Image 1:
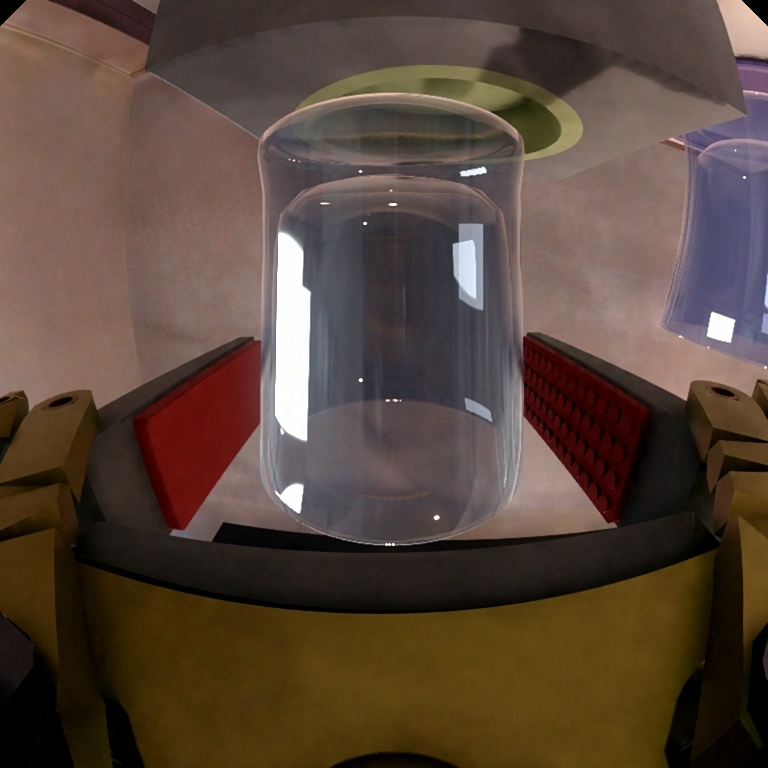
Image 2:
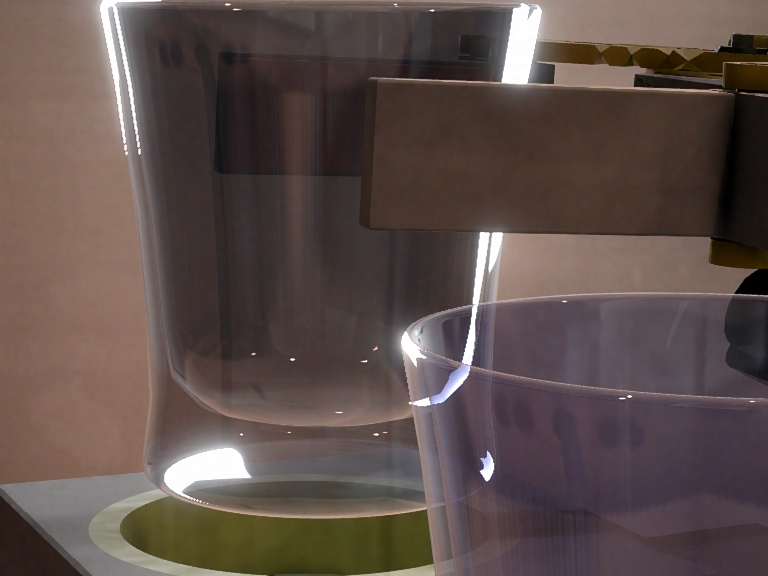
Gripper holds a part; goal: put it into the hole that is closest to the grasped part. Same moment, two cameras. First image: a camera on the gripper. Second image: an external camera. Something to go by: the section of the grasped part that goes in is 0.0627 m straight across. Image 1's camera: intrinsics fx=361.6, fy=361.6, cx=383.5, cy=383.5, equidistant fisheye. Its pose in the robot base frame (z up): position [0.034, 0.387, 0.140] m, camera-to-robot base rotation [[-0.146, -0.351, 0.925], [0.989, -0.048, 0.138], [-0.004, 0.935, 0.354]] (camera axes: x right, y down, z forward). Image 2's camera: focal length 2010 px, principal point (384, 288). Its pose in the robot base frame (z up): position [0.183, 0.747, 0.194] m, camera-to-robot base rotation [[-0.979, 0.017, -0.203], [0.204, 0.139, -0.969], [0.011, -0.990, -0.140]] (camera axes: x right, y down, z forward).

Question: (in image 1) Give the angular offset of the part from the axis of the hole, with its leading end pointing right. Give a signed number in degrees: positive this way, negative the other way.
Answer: 0
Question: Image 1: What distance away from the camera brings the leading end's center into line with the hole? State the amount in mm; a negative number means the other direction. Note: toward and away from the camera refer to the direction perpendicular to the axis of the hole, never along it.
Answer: 7.2
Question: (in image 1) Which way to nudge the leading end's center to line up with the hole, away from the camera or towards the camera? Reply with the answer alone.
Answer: away
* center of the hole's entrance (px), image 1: (437, 131)
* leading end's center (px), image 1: (391, 140)
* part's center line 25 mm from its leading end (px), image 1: (391, 237)
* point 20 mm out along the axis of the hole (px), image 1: (437, 201)
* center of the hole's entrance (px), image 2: (306, 524)
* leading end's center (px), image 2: (319, 476)
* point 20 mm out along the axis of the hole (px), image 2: (307, 410)
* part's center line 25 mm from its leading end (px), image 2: (320, 338)
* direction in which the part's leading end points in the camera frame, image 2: [-0.01, 0.99, 0.15]
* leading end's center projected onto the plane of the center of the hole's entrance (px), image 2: (319, 505)
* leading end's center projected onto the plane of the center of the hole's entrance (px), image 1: (391, 121)
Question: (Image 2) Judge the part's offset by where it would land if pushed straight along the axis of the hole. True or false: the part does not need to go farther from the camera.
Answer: True
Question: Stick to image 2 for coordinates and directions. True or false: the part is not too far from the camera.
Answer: False
